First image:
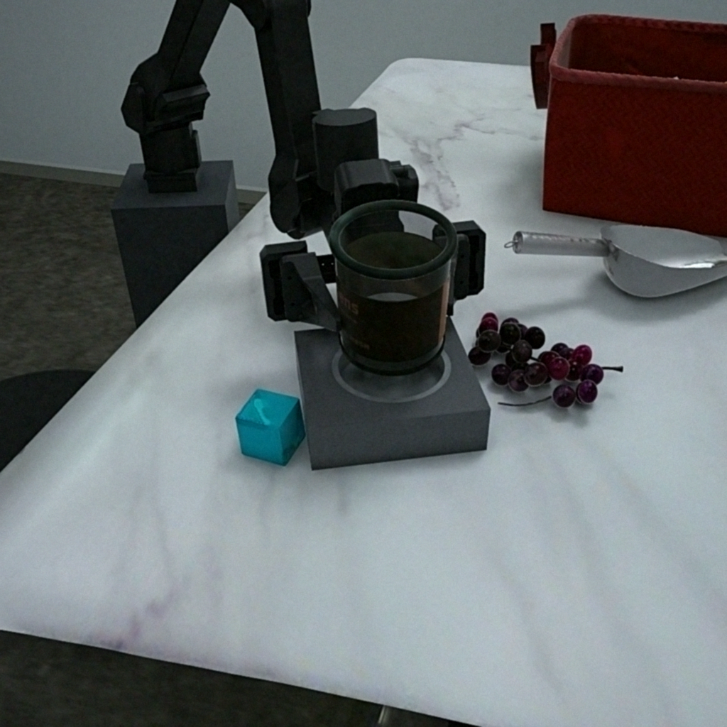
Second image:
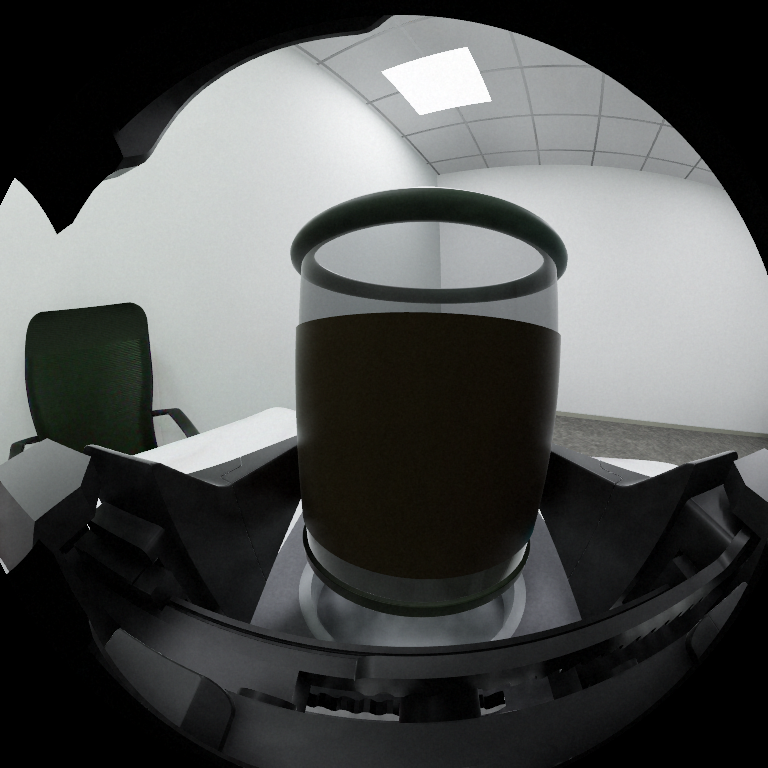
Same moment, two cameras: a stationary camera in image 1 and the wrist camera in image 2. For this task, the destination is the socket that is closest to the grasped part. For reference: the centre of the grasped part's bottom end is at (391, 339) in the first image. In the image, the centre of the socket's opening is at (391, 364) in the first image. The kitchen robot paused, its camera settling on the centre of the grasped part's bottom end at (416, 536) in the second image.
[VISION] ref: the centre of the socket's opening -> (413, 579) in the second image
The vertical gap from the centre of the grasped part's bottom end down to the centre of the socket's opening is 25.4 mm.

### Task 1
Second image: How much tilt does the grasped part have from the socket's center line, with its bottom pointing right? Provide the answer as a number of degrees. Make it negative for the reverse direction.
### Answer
-0.9

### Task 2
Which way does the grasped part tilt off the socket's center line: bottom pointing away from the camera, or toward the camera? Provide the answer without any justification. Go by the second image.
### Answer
toward

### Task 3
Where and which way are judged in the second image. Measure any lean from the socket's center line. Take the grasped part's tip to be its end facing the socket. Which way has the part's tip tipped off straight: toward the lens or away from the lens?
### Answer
Toward the lens, by 7.6°.
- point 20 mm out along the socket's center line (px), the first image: (391, 344)
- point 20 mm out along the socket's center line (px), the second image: (416, 547)
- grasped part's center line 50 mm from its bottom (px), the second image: (425, 406)
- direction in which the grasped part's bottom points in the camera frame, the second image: [-0.03, 1.00, 0.07]
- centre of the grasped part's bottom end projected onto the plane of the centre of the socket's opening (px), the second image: (413, 578)
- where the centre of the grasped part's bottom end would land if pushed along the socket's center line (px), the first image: (391, 365)

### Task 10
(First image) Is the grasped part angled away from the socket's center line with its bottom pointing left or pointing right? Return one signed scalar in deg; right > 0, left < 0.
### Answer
-0.1
